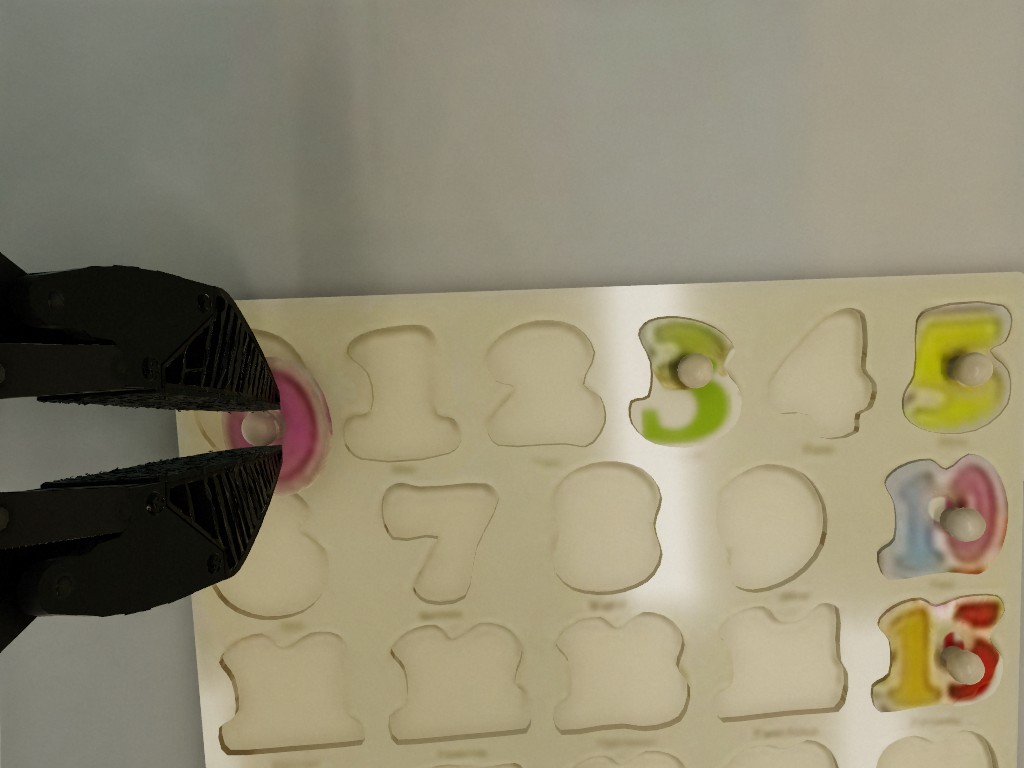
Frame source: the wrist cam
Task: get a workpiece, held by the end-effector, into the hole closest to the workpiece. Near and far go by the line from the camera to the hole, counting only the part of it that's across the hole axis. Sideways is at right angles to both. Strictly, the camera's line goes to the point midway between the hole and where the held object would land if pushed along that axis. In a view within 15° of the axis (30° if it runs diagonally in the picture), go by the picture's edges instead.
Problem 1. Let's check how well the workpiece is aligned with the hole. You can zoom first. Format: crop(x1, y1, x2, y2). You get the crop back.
crop(170, 240, 530, 600)
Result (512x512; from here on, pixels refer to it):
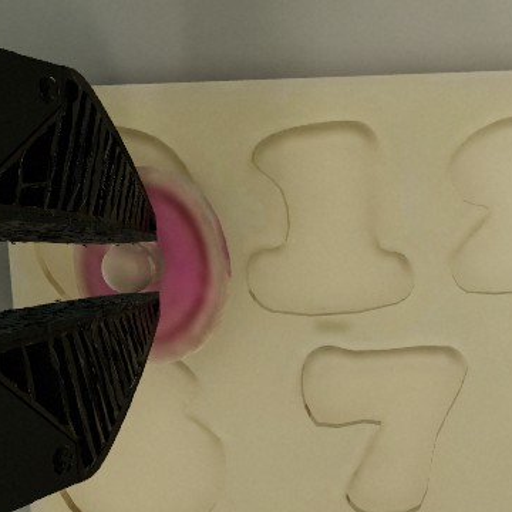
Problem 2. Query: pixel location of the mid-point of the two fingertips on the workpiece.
(138, 267)
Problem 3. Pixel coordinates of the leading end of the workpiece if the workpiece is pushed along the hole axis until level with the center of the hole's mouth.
(162, 259)
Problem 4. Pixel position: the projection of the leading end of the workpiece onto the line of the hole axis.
(104, 226)
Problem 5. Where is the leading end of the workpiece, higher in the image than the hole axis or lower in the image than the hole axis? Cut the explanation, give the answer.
lower
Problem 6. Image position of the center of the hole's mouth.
(117, 223)
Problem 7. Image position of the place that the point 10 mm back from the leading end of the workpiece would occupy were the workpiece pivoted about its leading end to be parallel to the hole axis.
(137, 271)
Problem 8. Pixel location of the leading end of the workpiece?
(152, 264)
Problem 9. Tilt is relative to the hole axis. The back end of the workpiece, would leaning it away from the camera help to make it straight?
No
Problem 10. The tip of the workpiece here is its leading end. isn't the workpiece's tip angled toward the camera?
yes
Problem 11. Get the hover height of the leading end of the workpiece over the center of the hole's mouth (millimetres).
8
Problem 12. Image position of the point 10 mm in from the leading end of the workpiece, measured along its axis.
(123, 272)
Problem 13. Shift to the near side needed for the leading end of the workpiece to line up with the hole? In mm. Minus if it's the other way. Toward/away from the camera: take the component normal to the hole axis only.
-7
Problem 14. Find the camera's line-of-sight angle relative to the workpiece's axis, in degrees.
37.7
